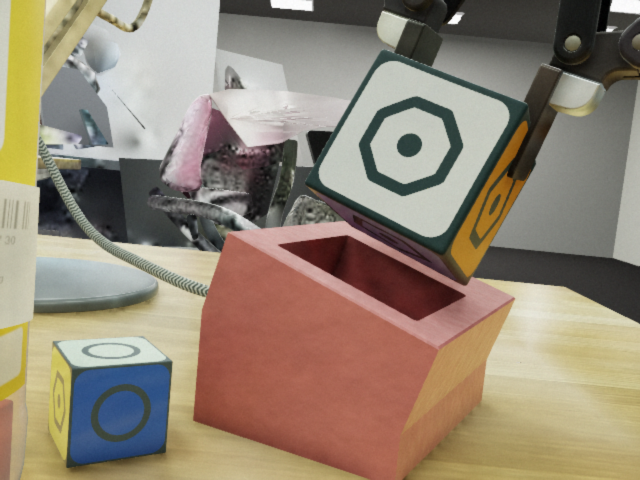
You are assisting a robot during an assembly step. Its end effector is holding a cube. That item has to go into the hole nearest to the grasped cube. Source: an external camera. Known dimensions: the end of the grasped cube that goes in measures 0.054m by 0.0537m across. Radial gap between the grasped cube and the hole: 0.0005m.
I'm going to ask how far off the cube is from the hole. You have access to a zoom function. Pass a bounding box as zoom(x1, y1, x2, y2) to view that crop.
zoom(200, 70, 550, 420)
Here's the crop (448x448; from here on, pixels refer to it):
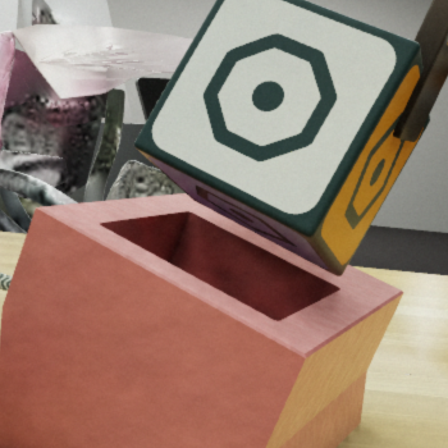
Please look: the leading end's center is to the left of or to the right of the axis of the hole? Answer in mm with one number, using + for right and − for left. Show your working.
Leading end at (241, 215), hole at (226, 258)
Gap along the axis ≈ 12.9 mm
Pushed straight in, it lands at (224, 257)
Its miss has a component of 1.9 px left
Scale that way ≈ 3.58 px/mm
Offset = 1.9 / 3.58 = 0.5 mm
Answer: -0.5
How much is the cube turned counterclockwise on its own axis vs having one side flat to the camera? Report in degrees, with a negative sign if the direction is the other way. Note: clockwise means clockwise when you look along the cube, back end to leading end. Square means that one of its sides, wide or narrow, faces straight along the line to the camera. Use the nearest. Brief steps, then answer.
Across its leading end, its midline runs from (163, 174) to (327, 260)
Square to the camera, that would run from (157, 167) to (327, 264)
So it's rolled about 20° clockwise
Answer: -20
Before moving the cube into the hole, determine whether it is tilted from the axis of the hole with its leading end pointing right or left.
left
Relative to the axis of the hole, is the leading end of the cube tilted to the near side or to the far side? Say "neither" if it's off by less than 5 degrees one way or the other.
near side
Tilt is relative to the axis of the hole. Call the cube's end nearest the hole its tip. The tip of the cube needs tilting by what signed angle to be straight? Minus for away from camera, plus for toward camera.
-19°
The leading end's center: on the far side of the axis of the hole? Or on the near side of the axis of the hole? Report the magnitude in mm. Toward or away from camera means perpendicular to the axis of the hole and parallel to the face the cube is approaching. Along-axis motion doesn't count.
0.2 mm to the far side
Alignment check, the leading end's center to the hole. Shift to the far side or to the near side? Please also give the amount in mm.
0.2 mm to the near side
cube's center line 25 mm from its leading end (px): (286, 137)
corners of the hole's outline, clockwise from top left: (97, 223), (188, 210), (342, 289), (277, 321)
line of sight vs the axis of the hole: 74 degrees
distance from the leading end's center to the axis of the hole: 0.6 mm
